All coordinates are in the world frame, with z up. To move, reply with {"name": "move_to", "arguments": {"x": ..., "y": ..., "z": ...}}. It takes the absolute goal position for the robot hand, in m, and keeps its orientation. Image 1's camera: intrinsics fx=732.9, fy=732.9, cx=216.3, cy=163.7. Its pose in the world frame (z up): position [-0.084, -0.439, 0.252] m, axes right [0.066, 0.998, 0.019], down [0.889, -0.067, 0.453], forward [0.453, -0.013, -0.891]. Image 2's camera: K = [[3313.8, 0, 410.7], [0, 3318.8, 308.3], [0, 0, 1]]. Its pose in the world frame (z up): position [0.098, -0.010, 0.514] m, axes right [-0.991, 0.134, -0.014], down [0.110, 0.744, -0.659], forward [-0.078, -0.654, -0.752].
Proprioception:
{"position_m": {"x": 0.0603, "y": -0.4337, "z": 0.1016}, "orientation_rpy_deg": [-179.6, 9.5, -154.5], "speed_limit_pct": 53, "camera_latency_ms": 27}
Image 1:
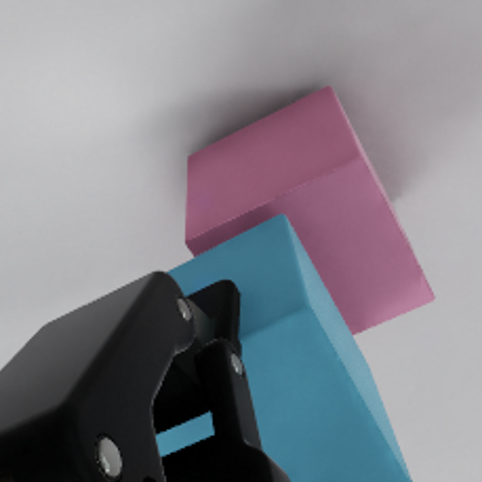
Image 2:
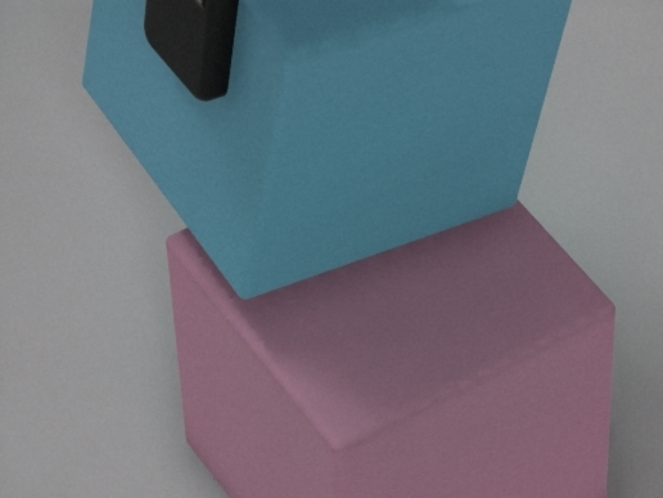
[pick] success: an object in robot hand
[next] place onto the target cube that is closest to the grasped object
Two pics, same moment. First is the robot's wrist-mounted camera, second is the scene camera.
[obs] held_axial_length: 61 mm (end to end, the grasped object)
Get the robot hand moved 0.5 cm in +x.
{"name": "move_to", "arguments": {"x": 0.0653, "y": -0.4337, "z": 0.1016}}
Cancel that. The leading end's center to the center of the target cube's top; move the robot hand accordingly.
{"name": "move_to", "arguments": {"x": 0.0467, "y": -0.4099, "z": 0.0913}}
